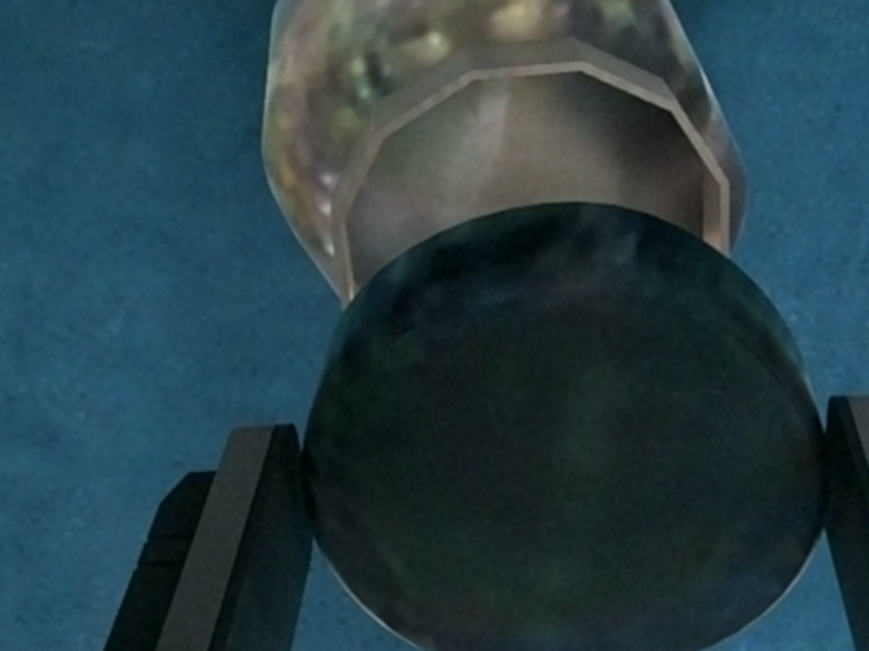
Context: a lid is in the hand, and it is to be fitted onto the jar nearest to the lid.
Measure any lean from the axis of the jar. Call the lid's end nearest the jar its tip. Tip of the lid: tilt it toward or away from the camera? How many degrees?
Away, 2°
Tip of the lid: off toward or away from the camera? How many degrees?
Toward, 2°
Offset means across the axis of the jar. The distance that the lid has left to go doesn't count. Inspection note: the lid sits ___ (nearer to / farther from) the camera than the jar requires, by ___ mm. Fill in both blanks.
Farther from, 8.8 mm
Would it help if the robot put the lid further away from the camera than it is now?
No
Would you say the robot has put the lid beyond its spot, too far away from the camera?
Yes
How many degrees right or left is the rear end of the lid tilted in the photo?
8° left.
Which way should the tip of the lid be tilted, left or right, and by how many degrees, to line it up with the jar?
Left, 8 degrees
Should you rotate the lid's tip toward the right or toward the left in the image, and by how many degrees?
Toward the left, 8°
